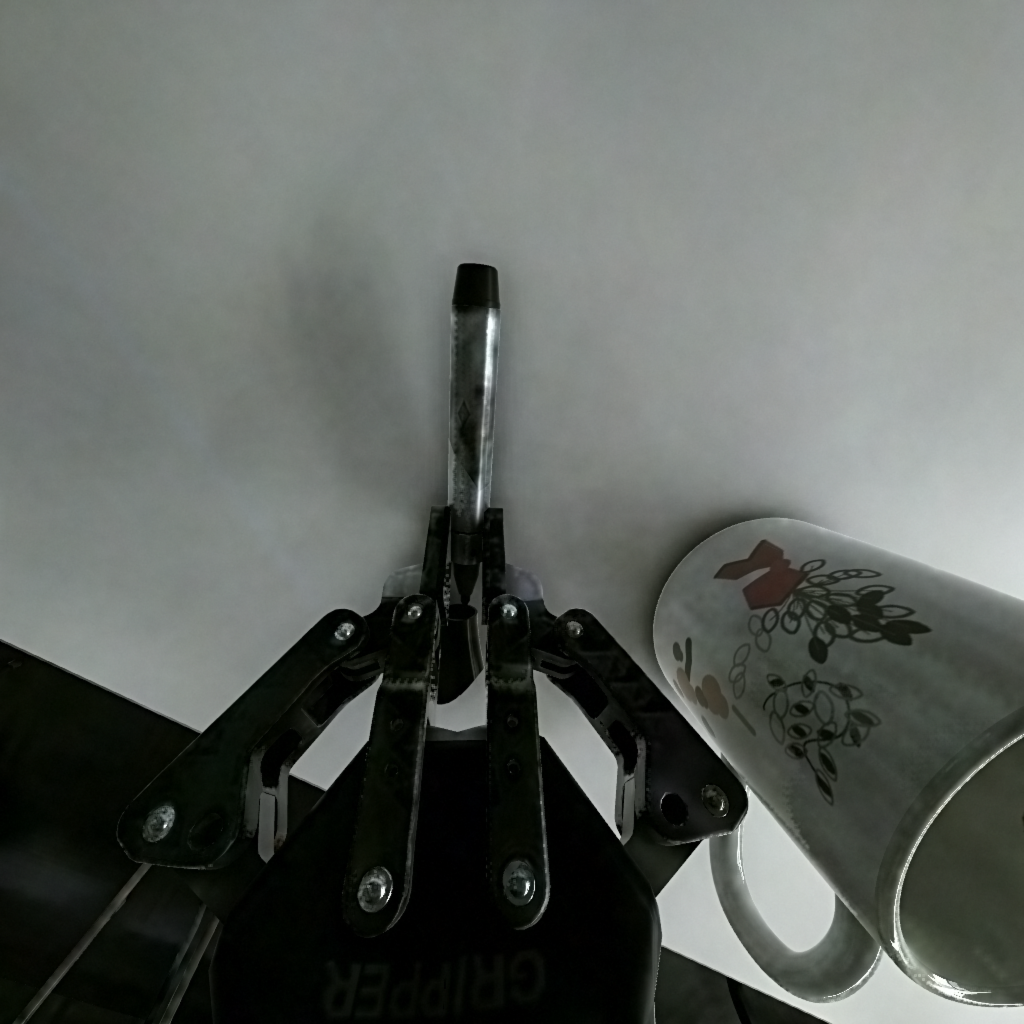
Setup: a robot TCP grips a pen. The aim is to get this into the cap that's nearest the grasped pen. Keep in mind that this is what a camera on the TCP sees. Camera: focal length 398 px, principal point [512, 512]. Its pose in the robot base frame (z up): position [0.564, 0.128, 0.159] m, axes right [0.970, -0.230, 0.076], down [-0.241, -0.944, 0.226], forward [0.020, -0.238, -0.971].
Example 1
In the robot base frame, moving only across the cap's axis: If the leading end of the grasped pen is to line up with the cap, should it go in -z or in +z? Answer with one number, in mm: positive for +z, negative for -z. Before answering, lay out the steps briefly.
Move right ≈ -2.6 mm, along [0.95, -0.30, -0.02]
Move away from the camera ≈ -2.8 mm, along [-0.03, -0.01, -1.00]
z: -2.6 × -0.02 + -2.8 × -1.0 = 2.9 mm
Answer: 2.9
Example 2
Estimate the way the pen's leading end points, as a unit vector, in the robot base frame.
[-0.29, -0.94, -0.17]
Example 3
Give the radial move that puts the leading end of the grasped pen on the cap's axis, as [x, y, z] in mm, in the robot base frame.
[-2.4, 0.8, 2.8]
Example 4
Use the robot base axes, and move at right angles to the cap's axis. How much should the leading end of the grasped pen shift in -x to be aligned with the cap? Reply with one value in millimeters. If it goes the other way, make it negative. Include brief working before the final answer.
Move right ≈ -2.6 mm, along [0.95, -0.30, -0.02]
Move away from the camera ≈ -2.8 mm, along [-0.03, -0.01, -1.00]
x: -2.6 × 0.95 + -2.8 × -0.03 = -2.4 mm
Answer: 2.4
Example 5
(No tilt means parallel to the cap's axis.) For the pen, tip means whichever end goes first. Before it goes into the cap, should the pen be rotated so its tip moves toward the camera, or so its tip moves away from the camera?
It should be rotated so its tip moves toward the camera.
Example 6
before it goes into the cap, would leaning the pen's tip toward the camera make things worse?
no
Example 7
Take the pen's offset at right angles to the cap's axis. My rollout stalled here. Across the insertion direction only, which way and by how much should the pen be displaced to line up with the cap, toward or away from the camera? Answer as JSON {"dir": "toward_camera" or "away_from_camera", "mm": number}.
{"dir": "toward_camera", "mm": 2.8}
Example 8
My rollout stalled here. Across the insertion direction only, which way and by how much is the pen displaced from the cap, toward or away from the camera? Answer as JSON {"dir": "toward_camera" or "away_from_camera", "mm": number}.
{"dir": "away_from_camera", "mm": 2.8}
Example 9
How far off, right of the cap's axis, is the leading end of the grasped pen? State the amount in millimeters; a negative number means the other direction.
2.6
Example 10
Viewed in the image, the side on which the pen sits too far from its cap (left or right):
Right
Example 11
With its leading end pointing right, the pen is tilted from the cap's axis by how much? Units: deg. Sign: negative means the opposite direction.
1
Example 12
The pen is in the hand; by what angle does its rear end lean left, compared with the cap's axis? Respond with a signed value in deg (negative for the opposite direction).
1
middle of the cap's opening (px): [458, 611]
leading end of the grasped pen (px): [465, 605]
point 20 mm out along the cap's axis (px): [460, 564]
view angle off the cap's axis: 64°
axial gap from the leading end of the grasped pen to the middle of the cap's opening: 1.4 mm
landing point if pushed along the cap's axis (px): [464, 608]
